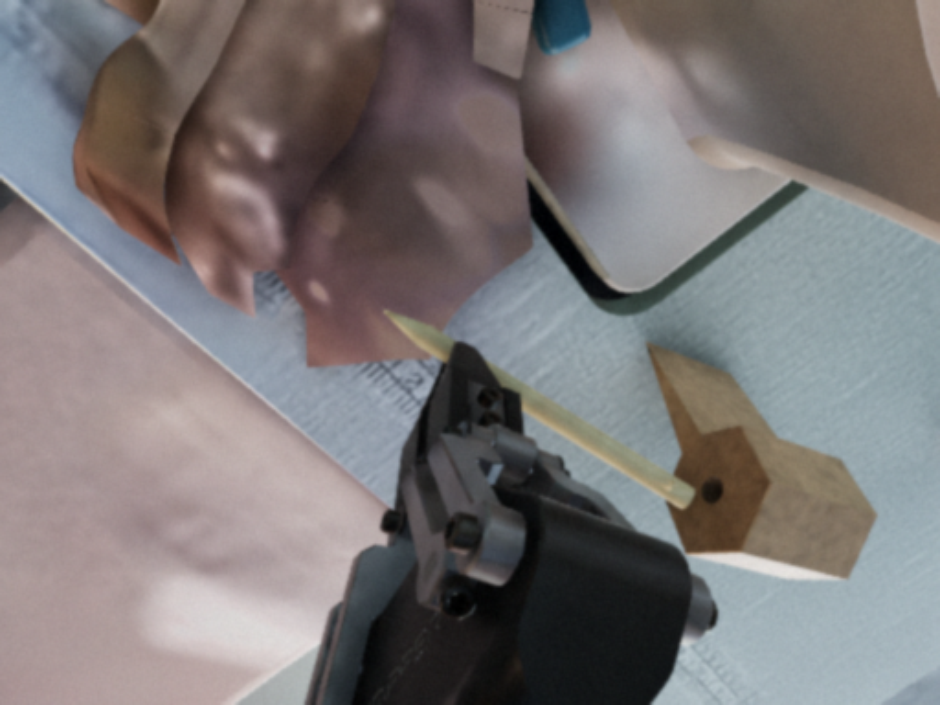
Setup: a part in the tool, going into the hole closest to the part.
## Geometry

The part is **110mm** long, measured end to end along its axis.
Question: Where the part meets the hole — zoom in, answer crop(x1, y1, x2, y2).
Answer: crop(580, 410, 770, 600)
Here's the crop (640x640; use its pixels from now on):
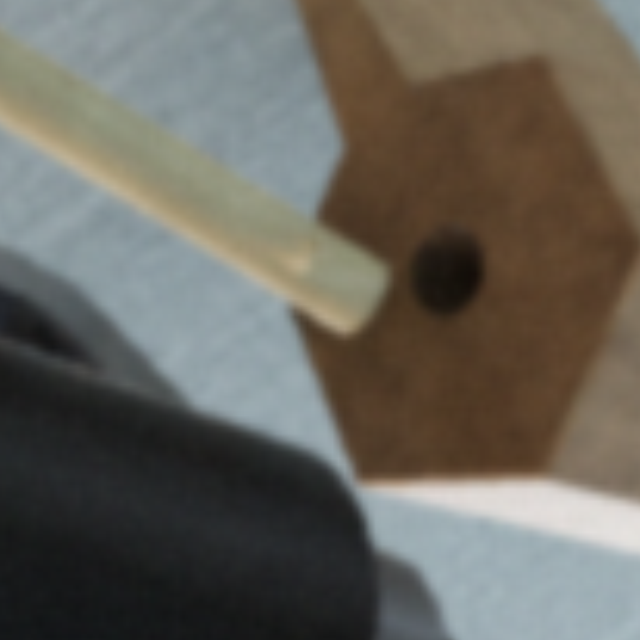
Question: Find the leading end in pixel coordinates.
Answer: [363, 298]
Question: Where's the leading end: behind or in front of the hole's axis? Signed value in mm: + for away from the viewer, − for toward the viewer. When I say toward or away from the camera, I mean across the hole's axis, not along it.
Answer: 0.6
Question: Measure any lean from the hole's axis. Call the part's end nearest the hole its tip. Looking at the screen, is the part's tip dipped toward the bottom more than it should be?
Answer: Yes
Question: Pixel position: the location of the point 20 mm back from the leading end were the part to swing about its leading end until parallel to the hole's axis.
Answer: [189, 250]
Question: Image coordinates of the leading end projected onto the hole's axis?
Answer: [380, 250]
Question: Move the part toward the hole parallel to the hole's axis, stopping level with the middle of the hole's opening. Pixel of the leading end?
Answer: [430, 317]
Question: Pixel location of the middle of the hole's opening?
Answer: [447, 270]
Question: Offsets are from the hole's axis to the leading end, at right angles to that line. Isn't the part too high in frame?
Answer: No
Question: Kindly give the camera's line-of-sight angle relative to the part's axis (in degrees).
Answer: 69.7
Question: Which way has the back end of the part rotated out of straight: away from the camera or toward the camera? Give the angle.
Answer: Away from the camera, 21.0°
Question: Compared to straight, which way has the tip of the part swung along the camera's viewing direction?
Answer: Toward the camera
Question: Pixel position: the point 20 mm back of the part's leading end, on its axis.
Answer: [175, 183]
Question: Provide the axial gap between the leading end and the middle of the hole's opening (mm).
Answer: 8.1
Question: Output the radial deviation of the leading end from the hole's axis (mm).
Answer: 4.7
